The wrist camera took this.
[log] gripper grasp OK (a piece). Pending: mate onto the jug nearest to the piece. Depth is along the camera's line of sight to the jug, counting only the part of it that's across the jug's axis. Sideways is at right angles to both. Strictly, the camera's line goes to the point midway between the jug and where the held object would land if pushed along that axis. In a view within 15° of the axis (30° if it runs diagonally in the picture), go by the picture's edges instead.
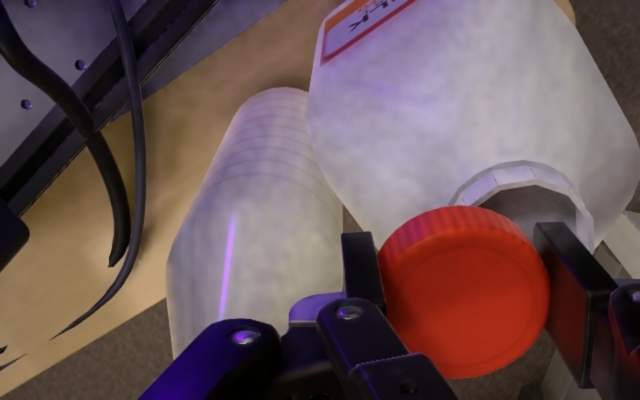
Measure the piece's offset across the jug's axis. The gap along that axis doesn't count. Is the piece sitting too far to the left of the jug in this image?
Yes
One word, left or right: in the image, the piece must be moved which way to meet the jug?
right
